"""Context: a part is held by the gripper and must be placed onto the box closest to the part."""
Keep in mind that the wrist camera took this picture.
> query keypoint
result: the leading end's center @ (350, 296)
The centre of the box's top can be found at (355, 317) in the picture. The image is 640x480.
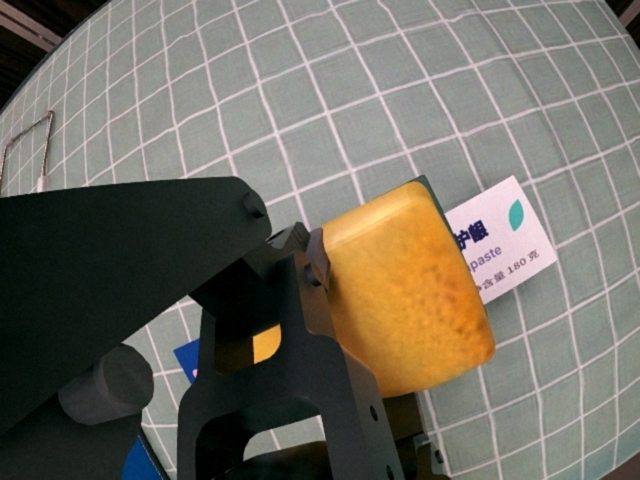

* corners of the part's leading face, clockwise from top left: (225, 275), (423, 171), (487, 313), (302, 372)
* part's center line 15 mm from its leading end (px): (343, 318)
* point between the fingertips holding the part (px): (347, 323)
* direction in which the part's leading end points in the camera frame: [0.25, -0.41, 0.88]
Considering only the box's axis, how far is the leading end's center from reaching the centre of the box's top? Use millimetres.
Hard to tell from nearly end-on: roughly 22 to 40 mm. A look from the side would help.
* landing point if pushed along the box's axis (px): (355, 289)
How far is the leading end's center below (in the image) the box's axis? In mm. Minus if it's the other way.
-14.4
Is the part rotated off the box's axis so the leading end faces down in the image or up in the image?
up
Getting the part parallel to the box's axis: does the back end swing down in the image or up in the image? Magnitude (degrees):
27 deg up
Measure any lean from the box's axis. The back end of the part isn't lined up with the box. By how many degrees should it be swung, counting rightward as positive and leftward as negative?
+5°
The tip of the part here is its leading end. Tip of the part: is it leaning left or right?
Right.
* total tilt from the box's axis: 27 deg
